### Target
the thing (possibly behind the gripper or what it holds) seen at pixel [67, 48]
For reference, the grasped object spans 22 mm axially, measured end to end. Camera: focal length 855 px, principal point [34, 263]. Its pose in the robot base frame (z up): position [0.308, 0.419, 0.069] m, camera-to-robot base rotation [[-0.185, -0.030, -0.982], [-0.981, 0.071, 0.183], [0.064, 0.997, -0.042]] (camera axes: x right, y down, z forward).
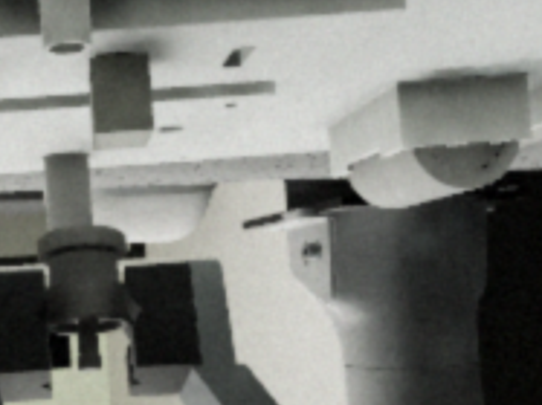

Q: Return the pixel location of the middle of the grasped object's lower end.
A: [81, 238]

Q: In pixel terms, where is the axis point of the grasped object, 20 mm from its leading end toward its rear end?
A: [89, 358]

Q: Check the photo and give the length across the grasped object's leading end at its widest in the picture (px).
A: 90 px

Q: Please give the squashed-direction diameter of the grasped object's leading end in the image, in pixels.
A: 28 px

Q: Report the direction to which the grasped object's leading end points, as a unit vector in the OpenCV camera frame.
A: [-0.05, -0.96, 0.29]

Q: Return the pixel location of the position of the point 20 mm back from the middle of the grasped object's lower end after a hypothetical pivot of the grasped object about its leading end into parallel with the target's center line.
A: [89, 359]

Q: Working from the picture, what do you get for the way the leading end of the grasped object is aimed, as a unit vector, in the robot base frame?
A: [-0.25, 0.03, -0.97]

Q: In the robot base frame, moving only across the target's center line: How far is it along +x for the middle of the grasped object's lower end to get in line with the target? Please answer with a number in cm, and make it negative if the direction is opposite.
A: -0.01

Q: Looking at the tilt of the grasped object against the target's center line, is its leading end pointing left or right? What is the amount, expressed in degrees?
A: 0°

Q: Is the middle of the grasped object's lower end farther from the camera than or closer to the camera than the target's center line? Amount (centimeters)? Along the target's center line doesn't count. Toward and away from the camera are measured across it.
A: Closer, 0.02 cm

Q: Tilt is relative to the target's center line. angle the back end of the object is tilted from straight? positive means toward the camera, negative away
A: +14°

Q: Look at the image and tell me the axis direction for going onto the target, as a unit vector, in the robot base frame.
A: [0.00, 0.00, -1.00]
